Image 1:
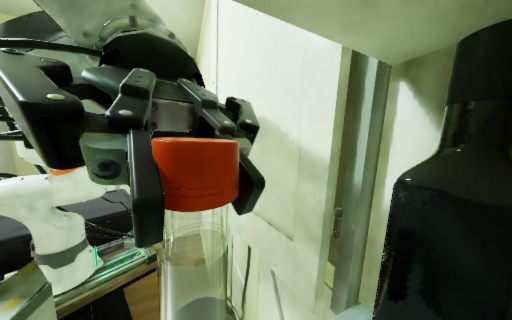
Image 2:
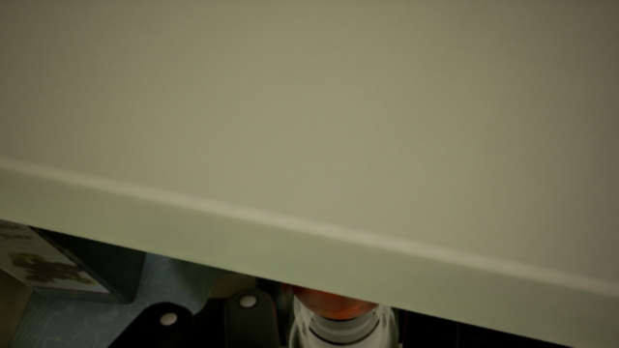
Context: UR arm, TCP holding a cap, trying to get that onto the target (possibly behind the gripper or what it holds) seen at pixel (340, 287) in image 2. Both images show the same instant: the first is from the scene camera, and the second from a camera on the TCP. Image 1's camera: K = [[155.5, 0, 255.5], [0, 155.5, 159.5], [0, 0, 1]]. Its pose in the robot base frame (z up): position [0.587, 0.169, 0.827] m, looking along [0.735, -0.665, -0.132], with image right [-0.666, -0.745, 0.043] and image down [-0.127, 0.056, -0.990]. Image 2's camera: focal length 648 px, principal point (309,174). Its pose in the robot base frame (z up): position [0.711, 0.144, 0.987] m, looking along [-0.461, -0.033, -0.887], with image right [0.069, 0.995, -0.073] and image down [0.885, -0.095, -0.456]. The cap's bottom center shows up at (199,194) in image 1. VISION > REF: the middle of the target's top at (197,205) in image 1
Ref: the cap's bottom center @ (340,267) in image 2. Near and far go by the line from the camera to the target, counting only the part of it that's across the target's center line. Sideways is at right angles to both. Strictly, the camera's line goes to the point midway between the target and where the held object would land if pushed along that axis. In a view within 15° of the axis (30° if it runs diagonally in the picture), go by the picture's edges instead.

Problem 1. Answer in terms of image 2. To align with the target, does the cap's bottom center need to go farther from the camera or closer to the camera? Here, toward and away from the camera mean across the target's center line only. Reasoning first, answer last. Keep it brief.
Image 2: bottom at (340,267), target at (340,287)
Image 1: bottom at (199,194), target at (197,205)
Let g be the gap along the axis, d the offset away from image 2's camera, and s the offset to the right in image 2
s ≈ 0.7 mm
In image 2 it looks 5.8 mm out along the axis: 0.3 g + 0.95 d - 0.01 s = 5.8
In image 1 it looks 4.3 mm out along the axis: 0.92 g - 0.37 d - 0.14 s = 4.3
Solving: g = 6.4 mm, d = 4.1 mm
Answer: Closer
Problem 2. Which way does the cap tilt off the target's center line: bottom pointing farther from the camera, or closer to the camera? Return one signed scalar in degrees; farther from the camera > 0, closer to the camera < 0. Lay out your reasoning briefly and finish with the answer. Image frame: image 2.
If it were straight, the cap would be seen about 19° from end-on
It's seen about 20° from end-on
Its upper end leans 20 - 19 = 1° farther from the camera, so its bottom points closer to the camera
Answer: -1
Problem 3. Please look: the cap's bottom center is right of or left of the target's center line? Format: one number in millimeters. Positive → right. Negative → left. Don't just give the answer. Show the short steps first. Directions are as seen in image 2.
Bottom at (340,267), target at (340,287)
Gap along the axis ≈ 6.4 mm
Pushed straight on, it lands at (341,274)
Its miss has a component of 2.4 px right
Scale that way ≈ 3.3 px/mm
Offset = 2.4 / 3.3 = 0.7 mm
Answer: +0.7
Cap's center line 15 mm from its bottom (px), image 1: (199,158)
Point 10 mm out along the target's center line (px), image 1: (197,183)
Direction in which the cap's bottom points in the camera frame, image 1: [-0.05, 0.99, 0.16]
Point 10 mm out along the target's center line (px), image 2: (339,276)
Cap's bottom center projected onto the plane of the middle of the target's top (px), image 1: (200,208)
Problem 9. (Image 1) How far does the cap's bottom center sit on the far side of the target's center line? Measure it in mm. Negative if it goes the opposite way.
-4.1
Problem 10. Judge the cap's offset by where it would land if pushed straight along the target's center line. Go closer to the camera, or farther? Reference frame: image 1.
Farther.
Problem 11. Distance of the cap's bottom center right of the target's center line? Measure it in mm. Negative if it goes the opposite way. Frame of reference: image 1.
+0.8
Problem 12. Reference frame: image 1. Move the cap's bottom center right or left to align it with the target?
Left
